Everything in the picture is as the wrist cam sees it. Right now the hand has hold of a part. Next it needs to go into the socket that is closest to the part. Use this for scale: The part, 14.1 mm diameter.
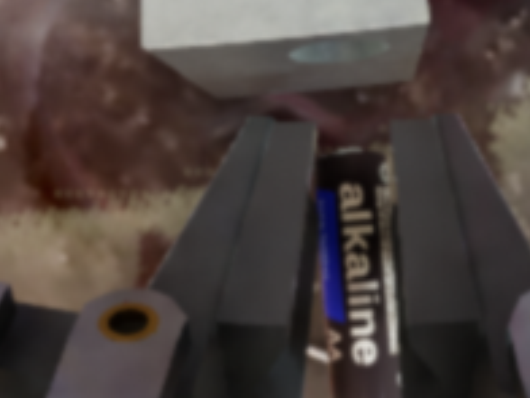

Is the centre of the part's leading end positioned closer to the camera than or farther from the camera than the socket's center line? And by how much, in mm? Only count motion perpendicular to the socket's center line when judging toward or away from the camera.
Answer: Unclear from this view: somewhere between 3.0 mm closer and 8.0 mm farther. I'd look again from closer, or from another side.
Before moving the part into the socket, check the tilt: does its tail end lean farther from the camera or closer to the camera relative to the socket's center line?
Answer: closer
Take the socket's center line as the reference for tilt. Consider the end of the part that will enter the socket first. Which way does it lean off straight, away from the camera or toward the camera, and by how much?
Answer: Away from the camera, 5°
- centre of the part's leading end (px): (349, 150)
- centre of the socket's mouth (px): (339, 52)
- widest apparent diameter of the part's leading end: 71 px
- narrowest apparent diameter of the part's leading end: 11 px
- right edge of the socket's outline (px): (388, 47)
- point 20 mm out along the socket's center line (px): (348, 152)
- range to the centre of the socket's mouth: 13.4 cm
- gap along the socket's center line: 19.6 mm
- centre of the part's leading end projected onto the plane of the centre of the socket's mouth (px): (340, 51)
